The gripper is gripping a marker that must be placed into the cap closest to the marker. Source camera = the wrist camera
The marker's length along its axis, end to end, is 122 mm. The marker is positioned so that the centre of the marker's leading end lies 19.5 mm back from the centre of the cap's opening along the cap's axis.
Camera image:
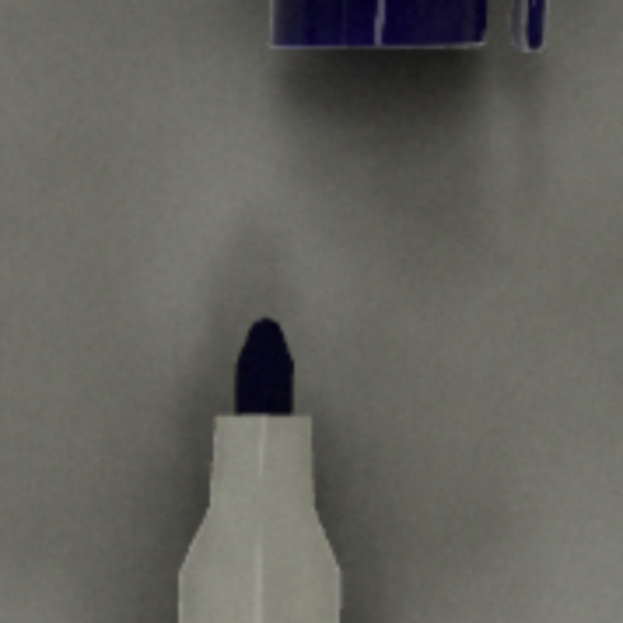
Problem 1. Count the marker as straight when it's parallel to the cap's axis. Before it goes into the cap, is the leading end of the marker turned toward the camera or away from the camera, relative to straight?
away

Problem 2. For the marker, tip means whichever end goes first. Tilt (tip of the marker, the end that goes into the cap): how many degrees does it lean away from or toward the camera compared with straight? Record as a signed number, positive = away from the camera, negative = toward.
10.2°
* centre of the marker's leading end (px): (266, 316)
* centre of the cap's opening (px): (375, 47)
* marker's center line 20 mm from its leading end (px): (259, 577)
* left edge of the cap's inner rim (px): (285, 48)
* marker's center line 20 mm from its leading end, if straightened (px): (257, 570)
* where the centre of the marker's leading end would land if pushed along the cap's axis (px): (275, 49)
